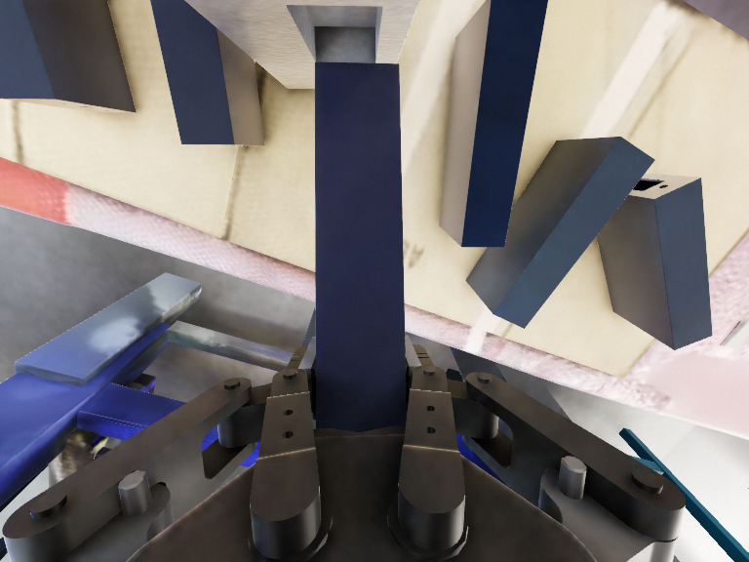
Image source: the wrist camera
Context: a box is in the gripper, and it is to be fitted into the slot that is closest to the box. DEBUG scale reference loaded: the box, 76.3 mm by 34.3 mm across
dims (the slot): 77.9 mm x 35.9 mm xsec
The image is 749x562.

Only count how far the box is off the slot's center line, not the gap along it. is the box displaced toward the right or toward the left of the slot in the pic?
toward the right

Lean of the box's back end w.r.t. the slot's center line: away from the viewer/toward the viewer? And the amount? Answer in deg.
26 deg toward
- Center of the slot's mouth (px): (341,41)
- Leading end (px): (357,117)
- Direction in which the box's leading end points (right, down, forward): [-0.02, -1.00, 0.06]

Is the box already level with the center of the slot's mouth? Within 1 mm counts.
No
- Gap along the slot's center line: 33.1 mm
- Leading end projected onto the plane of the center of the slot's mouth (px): (356,41)
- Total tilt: 26 deg
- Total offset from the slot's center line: 7.3 mm
